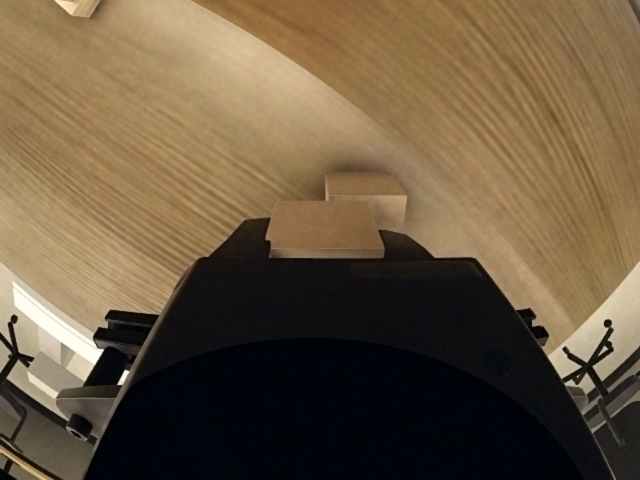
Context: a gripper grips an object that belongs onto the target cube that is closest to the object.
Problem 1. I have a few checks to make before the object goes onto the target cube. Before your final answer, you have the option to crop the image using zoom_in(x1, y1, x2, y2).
zoom_in(150, 70, 470, 390)
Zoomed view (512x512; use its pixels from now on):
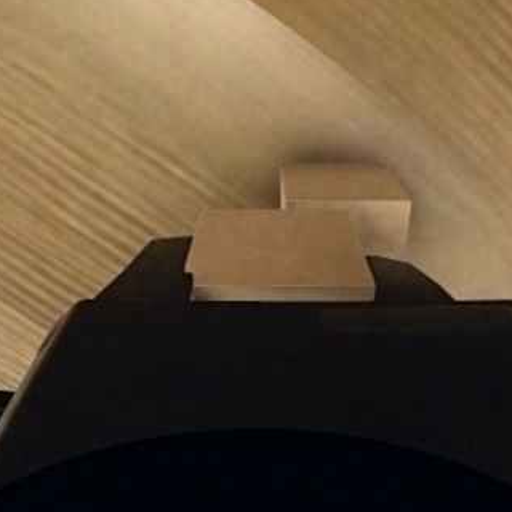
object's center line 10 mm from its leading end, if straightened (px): (275, 298)
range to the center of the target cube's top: 11.5 cm
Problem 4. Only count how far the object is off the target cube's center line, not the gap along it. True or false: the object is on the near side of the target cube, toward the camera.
True
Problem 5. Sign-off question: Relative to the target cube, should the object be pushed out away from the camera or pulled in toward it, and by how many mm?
Out away from the camera, 6.4 mm
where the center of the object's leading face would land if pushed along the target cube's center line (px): (273, 246)
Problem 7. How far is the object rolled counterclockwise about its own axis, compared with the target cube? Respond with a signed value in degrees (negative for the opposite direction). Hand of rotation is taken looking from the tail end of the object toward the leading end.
-1
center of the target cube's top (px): (346, 257)
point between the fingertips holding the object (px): (274, 292)
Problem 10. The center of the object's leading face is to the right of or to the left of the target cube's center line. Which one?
left
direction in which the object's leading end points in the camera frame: [-0.01, -0.50, 0.86]
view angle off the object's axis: 30 deg
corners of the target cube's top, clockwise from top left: (284, 200), (412, 200), (398, 307), (284, 310)
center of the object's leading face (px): (274, 272)
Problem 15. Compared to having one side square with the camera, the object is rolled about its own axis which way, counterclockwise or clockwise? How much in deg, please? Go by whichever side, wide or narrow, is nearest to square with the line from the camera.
clockwise, 2 deg
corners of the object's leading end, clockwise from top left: (201, 208), (347, 208), (337, 327), (209, 327)
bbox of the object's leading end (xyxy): [201, 208, 347, 327]
